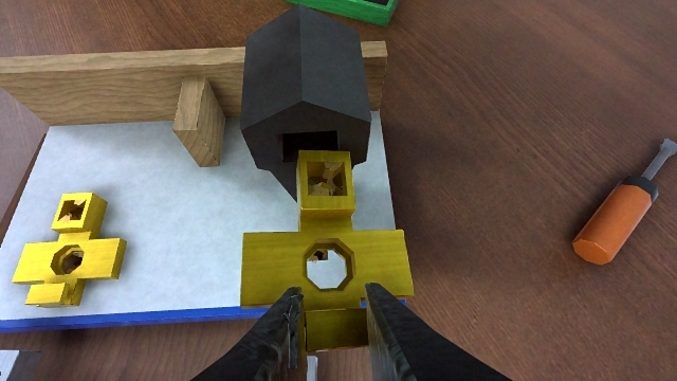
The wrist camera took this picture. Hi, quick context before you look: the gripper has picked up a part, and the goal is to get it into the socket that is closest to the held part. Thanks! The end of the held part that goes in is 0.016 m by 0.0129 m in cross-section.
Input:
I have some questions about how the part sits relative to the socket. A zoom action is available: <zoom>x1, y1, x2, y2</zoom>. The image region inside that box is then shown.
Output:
<zoom>170, 100, 440, 370</zoom>
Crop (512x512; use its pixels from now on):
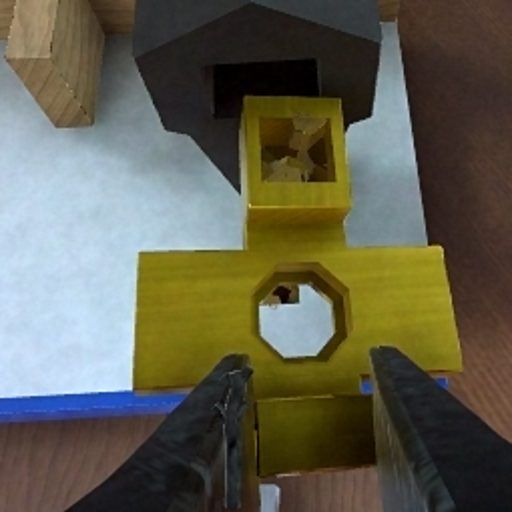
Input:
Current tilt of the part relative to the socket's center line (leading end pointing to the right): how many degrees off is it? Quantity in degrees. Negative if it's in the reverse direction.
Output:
-1
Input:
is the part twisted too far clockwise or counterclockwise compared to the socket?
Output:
clockwise
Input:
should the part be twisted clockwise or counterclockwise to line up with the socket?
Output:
counterclockwise
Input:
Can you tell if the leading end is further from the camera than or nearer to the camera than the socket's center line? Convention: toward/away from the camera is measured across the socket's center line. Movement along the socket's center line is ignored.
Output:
Further
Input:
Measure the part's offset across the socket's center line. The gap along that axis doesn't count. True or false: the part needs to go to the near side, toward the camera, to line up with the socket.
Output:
True
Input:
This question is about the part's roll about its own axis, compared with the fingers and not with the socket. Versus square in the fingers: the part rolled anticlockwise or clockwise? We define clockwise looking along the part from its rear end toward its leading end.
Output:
Clockwise
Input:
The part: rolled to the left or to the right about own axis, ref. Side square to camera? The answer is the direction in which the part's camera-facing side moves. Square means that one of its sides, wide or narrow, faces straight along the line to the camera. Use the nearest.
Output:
Right
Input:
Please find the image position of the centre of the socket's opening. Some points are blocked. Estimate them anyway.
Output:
[263, 90]
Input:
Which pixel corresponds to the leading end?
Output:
[287, 116]
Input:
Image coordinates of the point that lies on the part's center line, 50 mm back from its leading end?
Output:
[309, 425]
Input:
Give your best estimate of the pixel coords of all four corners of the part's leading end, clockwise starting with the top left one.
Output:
[244, 94], [340, 97], [326, 135], [239, 134]
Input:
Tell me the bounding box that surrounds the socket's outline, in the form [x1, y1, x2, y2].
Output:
[198, 58, 320, 119]
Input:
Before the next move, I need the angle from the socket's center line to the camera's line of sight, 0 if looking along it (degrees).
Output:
56°
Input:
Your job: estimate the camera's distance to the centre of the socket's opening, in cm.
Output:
11.0 cm
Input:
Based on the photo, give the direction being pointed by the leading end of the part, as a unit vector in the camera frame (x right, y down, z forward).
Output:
[-0.08, -0.89, 0.44]
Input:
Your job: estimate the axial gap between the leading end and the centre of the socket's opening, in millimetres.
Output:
3.3 mm
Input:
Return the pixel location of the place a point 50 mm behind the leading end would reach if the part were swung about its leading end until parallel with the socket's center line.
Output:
[306, 425]
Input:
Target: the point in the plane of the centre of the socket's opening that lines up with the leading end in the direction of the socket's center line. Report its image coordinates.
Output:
[286, 100]
